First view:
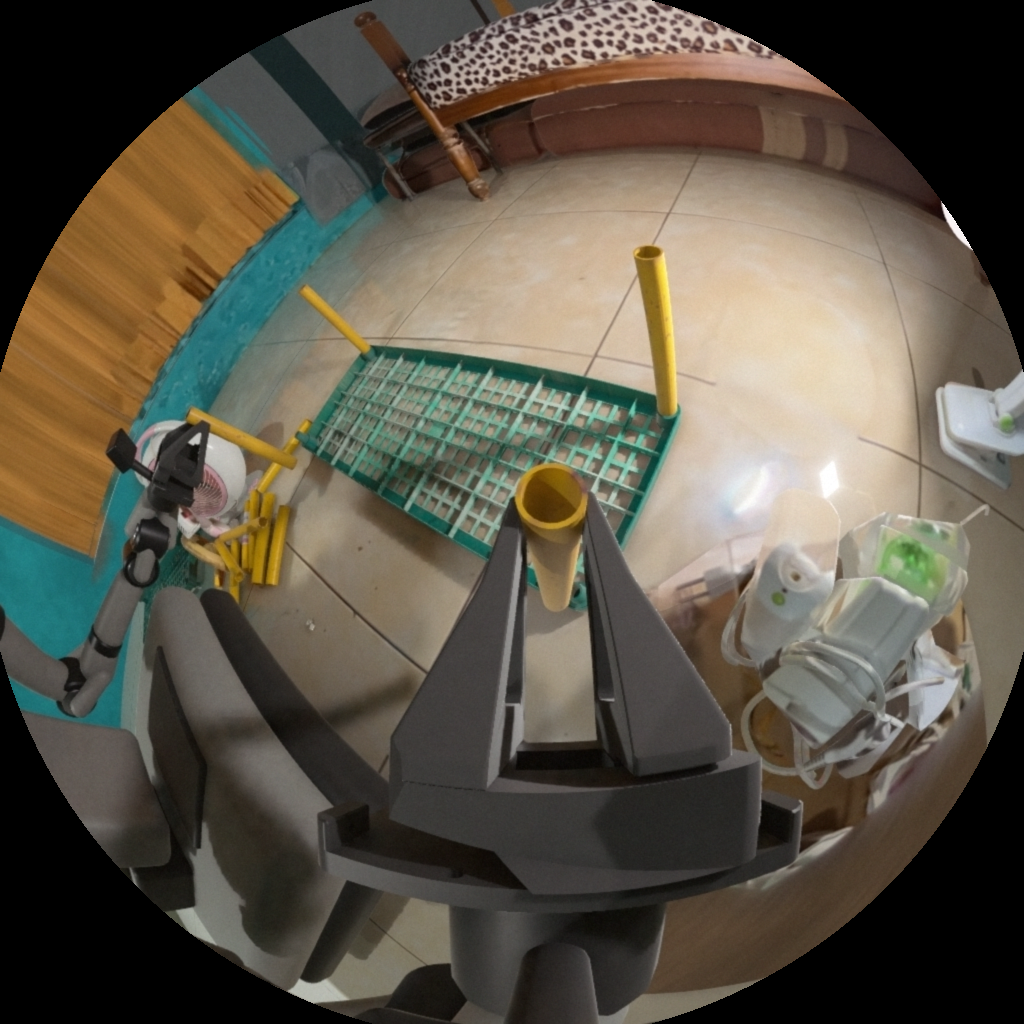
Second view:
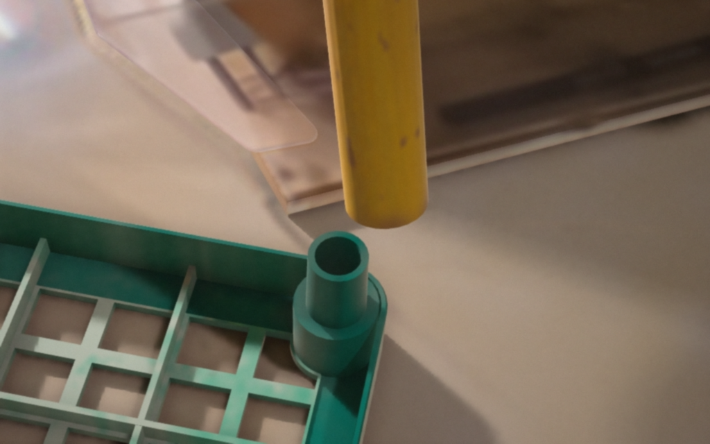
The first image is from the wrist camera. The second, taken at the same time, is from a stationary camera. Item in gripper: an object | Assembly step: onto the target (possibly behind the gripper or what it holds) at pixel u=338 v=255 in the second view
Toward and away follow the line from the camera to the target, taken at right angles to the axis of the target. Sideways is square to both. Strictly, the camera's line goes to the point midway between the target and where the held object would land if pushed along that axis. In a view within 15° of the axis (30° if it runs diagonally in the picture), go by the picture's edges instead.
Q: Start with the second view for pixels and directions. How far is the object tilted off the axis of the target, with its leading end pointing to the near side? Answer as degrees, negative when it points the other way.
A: 14
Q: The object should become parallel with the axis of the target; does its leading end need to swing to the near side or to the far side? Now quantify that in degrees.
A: far side, 14 deg
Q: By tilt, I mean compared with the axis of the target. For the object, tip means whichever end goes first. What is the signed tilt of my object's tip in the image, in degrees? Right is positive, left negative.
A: 7°
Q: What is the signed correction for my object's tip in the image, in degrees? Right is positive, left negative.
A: -7°
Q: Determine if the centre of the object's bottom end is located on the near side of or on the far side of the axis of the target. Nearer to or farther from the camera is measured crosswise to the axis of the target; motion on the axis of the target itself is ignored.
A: near side
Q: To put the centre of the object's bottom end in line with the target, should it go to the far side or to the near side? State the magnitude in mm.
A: far side, 2 mm
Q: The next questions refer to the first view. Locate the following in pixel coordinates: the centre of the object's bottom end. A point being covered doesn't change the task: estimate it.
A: (556, 598)
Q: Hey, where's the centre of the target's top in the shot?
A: (572, 590)
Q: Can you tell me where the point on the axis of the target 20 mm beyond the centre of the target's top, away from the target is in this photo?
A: (566, 587)
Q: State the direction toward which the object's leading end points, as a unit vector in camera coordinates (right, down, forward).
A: [0.12, 0.38, 0.92]
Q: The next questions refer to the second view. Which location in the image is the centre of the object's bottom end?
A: (386, 202)
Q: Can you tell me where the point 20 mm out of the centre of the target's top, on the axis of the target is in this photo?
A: (340, 208)
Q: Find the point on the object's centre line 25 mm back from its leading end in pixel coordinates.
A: (379, 114)
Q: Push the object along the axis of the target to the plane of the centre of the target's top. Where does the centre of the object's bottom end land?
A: (380, 266)
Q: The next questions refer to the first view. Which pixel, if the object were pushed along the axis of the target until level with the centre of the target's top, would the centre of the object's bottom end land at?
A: (565, 602)
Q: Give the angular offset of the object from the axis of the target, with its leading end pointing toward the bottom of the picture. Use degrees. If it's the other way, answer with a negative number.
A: 9
